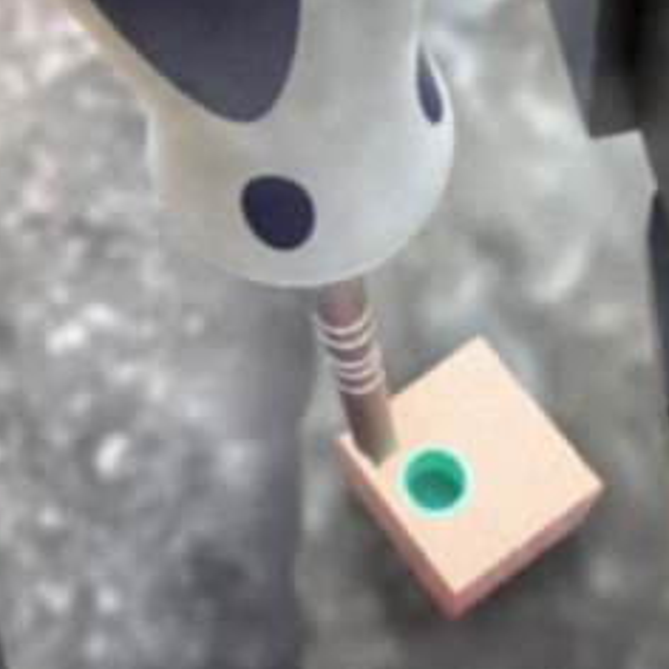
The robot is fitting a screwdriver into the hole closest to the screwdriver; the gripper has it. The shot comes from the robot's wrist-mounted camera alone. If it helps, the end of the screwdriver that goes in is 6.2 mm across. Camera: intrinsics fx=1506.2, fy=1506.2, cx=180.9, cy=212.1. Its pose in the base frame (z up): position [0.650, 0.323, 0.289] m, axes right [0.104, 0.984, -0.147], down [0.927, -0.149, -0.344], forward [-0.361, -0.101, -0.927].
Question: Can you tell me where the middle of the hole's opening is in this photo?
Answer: x=435, y=479
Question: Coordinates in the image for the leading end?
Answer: x=380, y=460
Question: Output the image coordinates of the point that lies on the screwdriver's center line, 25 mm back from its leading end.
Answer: x=368, y=413
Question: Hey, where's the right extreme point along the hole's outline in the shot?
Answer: x=466, y=479
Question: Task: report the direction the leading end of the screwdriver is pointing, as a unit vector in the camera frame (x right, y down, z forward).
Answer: [0.18, 0.41, 0.89]
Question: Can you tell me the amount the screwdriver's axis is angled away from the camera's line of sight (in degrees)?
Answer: 15
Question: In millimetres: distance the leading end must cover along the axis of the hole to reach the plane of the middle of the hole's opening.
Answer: Unclear when looking along the axis: about 7 to 33 mm. A look from the side would settle it.
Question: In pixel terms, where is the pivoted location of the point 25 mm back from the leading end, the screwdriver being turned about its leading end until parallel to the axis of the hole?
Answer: x=376, y=425
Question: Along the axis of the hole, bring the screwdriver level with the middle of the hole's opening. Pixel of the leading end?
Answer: x=383, y=482
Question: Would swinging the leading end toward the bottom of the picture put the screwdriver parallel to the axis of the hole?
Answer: no
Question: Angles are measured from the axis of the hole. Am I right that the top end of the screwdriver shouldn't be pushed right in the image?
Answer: No
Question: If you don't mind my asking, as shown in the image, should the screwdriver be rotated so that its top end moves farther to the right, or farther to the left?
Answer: Its top end should move 2° farther to the right.
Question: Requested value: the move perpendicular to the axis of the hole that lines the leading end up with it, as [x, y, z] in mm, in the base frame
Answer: [0.6, 8.3, 0.0]
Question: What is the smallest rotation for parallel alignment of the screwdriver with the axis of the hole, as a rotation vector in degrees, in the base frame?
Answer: [-2, 4, 0]
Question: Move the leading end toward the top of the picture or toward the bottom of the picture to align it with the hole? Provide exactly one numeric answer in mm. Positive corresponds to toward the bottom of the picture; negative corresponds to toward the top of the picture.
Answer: -0.2
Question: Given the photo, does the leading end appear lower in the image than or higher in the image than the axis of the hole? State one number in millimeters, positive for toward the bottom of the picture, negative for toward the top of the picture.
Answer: +0.2
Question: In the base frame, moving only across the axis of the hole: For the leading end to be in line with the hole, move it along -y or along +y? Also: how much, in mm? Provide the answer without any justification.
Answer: 8.3 mm +y
